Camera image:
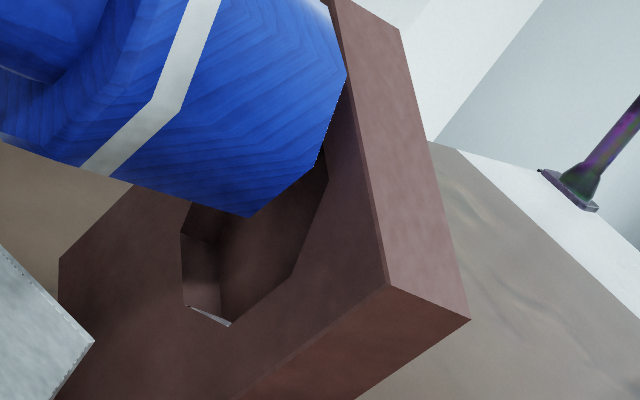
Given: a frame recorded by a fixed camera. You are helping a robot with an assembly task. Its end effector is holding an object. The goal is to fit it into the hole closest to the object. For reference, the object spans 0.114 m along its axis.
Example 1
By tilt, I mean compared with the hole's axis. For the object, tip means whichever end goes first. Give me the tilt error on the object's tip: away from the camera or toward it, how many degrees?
Away from the camera, 6°
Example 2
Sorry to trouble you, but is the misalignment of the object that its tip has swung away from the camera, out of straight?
Yes
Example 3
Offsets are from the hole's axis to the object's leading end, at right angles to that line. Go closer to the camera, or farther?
Farther.
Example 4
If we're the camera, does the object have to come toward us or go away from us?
away from us
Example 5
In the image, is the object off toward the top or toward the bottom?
Top
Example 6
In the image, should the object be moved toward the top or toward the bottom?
Bottom
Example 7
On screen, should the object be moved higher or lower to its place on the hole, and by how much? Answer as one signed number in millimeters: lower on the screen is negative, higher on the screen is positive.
-26.5 mm
